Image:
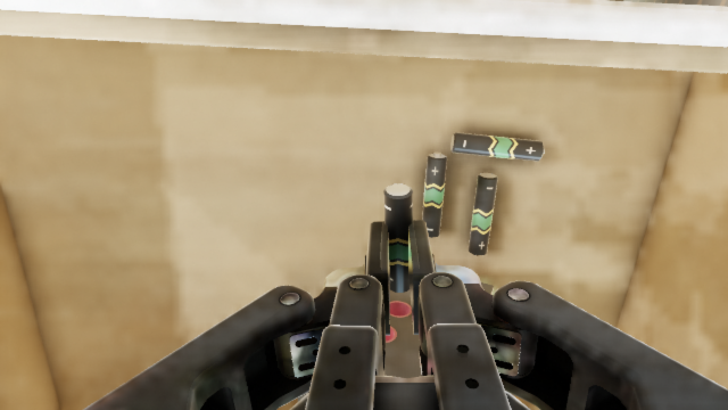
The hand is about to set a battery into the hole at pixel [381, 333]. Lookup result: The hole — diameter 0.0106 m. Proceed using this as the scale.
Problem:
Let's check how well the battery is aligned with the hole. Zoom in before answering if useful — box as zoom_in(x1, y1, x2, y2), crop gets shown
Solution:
zoom_in(270, 170, 510, 410)
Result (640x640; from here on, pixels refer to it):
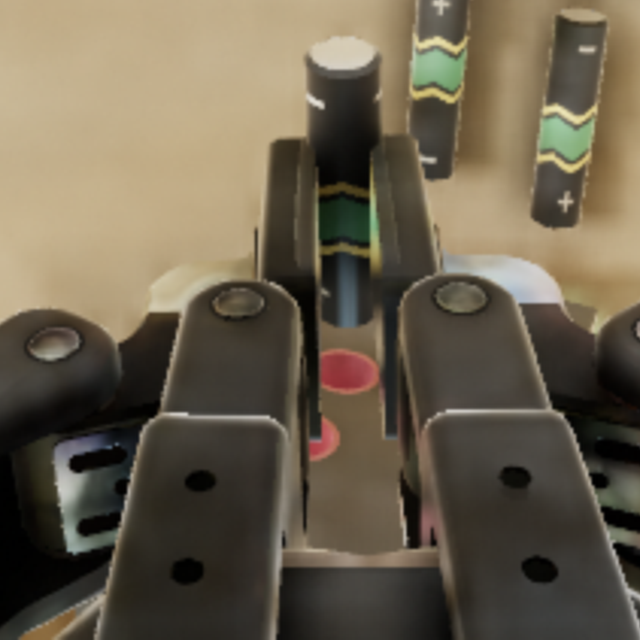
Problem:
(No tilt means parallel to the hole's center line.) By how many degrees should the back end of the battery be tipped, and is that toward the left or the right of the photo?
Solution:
4°, toward the right.
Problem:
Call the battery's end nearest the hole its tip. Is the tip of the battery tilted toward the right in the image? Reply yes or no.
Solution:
yes
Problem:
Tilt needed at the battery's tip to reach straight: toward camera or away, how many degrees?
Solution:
Toward, 11°
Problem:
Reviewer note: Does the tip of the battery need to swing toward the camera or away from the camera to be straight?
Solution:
The tip needs to swing 11° toward the camera.
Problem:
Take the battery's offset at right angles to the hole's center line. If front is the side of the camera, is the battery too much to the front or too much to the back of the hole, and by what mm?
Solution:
Too much to the front, 5.5 mm.
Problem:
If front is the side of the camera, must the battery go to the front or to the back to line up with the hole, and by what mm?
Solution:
To the back, 5.5 mm.
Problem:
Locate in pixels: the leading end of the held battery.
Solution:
[347, 314]
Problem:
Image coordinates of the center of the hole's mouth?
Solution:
[299, 435]
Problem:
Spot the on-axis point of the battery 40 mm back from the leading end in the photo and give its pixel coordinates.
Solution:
[343, 76]
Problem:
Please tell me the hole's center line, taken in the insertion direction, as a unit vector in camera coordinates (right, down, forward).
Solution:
[-0.04, 0.92, 0.38]
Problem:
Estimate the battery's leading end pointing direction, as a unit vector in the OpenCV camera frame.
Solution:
[0.05, 0.84, 0.54]
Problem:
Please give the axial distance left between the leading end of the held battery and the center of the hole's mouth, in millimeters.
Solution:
26.0 mm
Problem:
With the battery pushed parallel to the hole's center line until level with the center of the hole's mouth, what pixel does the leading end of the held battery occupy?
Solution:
[334, 461]
